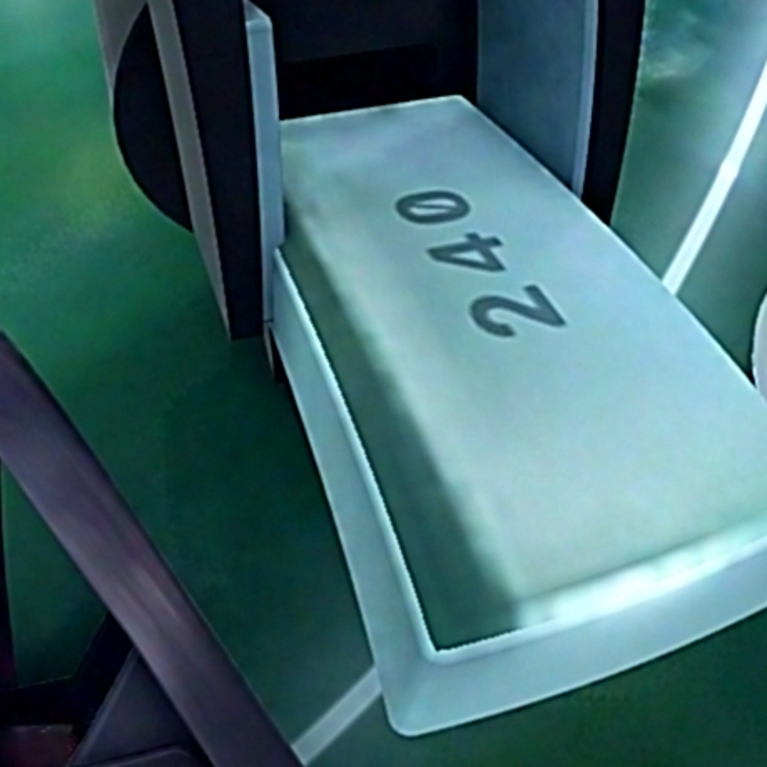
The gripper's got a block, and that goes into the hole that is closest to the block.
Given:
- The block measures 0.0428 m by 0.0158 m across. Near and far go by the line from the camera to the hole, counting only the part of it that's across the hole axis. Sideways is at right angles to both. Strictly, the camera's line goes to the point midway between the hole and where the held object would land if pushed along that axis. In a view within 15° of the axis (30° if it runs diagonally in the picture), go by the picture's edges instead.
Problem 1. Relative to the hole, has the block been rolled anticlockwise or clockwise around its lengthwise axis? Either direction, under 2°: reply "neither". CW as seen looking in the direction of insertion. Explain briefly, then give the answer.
Across its leading end, its midline runs from (220, 171) to (460, 134)
Matched to the hole, that would run from (220, 173) to (460, 132)
So it's rolled about 1° clockwise
Final answer: neither

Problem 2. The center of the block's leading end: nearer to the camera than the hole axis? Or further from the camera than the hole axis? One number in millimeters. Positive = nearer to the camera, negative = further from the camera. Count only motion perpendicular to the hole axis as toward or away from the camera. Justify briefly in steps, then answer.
Leading end at (346, 152), hole at (320, 100)
Gap along the axis ≈ 11.4 mm
Pushed straight in, it lands at (325, 111)
Its miss has a component of 12.5 px further from the camera
Scale that way ≈ 4.55 px/mm
Offset = 12.5 / 4.55 = 2.7 mm
Final answer: -2.7

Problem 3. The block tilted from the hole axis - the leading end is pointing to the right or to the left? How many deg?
left, 6°

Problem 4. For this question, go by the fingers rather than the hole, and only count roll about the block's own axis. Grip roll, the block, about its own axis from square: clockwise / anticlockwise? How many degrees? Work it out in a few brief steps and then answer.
Across its leading end, its midline runs from (220, 171) to (460, 134)
Square in the fingers, that would run from (220, 170) to (460, 135)
So it's rolled about 1° anticlockwise
Final answer: anticlockwise, 1°

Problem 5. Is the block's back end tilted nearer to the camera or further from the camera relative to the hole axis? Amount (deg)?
nearer, 12°

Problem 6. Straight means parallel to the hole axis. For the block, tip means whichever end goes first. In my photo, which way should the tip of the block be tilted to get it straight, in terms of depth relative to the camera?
Toward the camera
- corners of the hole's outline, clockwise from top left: (193, 78), (438, 42), (430, 121), (201, 157)
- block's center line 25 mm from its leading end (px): (403, 229)
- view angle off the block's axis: 32°
